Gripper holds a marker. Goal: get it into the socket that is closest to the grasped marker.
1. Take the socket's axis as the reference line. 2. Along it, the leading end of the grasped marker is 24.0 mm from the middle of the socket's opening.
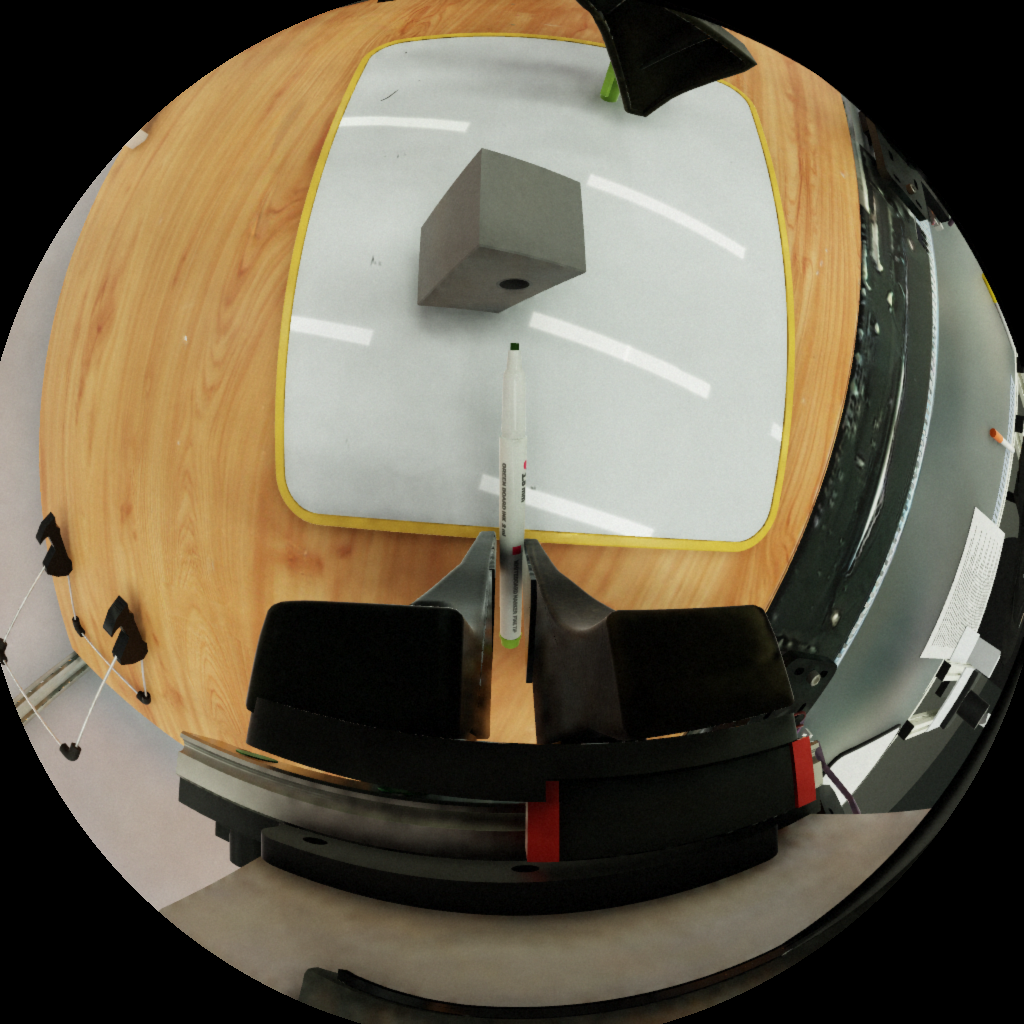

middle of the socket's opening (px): x=514, y=284
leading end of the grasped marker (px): x=514, y=343
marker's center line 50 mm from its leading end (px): x=512, y=482
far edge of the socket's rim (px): x=514, y=289
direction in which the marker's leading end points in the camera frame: [0.01, -0.91, -0.43]
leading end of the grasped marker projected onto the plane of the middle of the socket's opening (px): x=514, y=278

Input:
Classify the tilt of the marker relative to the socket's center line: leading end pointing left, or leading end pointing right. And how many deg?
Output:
right, 1°

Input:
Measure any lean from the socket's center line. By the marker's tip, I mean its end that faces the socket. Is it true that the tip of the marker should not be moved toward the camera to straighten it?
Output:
Yes

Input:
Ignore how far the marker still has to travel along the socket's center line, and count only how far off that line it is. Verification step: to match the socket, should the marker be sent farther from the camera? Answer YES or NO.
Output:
YES

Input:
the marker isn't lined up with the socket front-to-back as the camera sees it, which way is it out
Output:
forward, toward the camera
